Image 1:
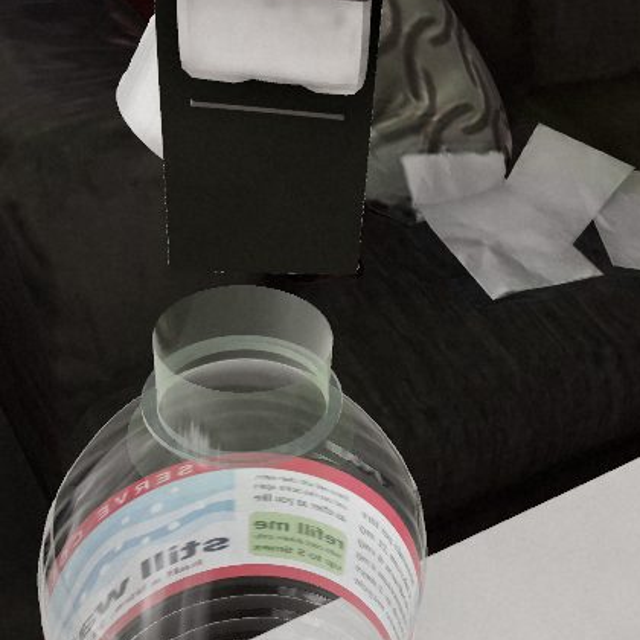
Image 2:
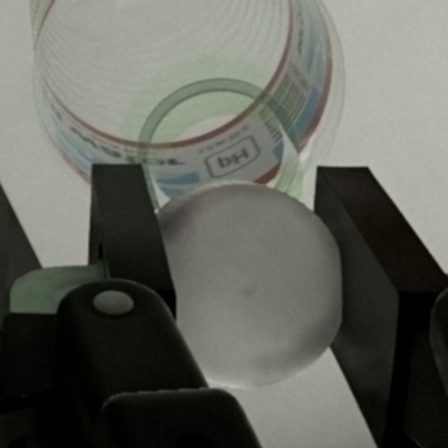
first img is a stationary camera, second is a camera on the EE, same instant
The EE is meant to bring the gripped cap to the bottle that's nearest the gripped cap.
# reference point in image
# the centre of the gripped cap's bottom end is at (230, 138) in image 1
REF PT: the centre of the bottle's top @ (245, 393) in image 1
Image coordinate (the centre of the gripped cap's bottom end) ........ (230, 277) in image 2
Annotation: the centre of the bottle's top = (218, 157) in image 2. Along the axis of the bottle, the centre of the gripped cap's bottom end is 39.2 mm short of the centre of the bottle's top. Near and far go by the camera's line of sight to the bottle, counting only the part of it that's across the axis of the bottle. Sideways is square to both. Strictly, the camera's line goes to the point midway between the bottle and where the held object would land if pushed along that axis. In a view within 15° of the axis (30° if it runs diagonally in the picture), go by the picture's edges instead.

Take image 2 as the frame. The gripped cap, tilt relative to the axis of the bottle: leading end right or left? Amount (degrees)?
9 deg left

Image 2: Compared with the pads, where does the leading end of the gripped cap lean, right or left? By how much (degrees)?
0 deg

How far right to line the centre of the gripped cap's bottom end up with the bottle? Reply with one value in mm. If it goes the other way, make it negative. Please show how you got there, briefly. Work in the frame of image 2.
Leading end at (230, 277), bottle at (218, 157)
Gap along the axis ≈ 39.2 mm
Pushed straight on, it lands at (191, 165)
Its miss has a component of 28.0 px left
Scale that way ≈ 5.86 px/mm
Offset = 28.0 / 5.86 = 4.8 mm
Final answer: 4.8

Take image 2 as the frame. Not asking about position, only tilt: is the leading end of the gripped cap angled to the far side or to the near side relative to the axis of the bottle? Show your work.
Leading end at (230, 277)
10 mm back along its center line: (245, 285)
If it were straight, that would be at (243, 315)
The difference has a component of 24.5 px to the near side
At about 6.78 px/mm, that's 24.5 / 6.78 = 3.6 mm
Its tail end leans asin(3.6 / 10) = 21° that way, so its leading end points to the far side
Final answer: far side
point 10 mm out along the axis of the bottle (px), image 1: (244, 341)
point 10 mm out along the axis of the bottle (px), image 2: (228, 181)
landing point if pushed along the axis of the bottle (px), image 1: (234, 373)
